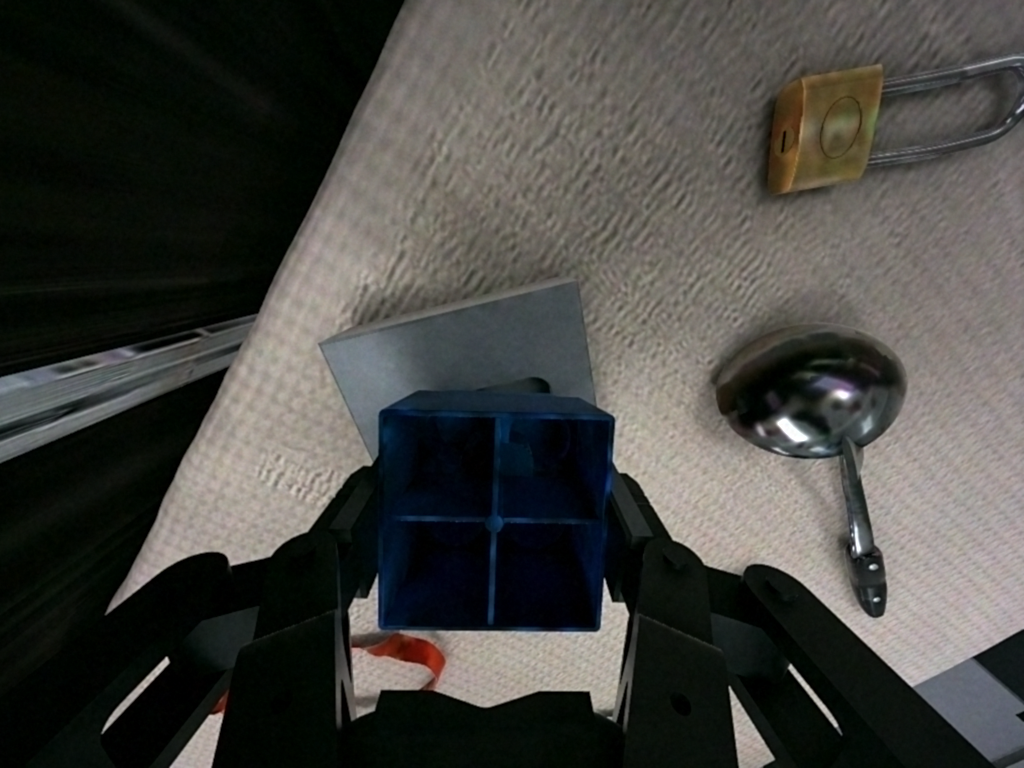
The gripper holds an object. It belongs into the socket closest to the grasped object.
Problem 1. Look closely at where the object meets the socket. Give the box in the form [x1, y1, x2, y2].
[280, 330, 650, 700]
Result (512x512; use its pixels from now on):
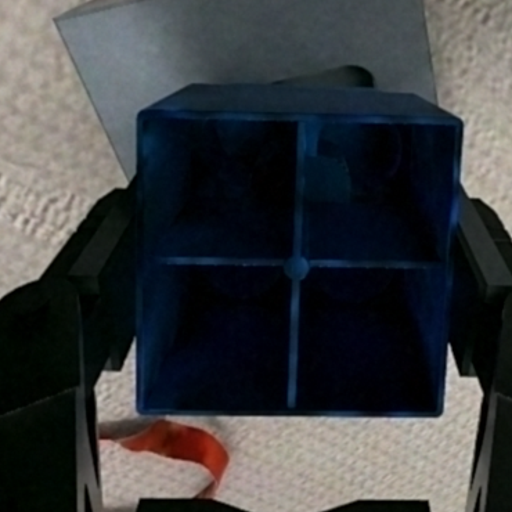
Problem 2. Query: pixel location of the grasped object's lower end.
(301, 179)
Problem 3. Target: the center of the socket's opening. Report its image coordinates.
(302, 161)
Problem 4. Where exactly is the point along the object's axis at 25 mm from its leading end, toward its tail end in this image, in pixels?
(299, 209)
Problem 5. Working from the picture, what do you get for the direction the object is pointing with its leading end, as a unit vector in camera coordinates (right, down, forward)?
[-0.03, -0.09, 1.00]
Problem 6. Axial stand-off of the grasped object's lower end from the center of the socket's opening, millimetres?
10.0 mm
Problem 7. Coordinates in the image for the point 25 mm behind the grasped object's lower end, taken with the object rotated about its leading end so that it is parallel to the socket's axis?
(299, 233)
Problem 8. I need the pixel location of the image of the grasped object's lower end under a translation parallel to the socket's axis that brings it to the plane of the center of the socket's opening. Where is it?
(301, 162)
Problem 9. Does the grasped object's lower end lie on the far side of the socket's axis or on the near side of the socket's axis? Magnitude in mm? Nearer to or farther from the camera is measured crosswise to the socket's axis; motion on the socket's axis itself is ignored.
0.1 mm to the far side
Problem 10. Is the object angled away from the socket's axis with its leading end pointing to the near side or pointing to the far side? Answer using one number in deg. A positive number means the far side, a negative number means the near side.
16
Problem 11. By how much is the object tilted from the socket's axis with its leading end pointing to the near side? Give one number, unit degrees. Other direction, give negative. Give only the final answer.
-16
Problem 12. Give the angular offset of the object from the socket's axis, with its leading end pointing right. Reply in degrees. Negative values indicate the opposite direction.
1
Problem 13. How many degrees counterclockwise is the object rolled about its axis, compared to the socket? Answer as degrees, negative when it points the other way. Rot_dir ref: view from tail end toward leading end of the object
-16
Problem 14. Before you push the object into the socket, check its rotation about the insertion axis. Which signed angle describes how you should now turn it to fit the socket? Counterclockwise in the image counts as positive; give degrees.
+16°
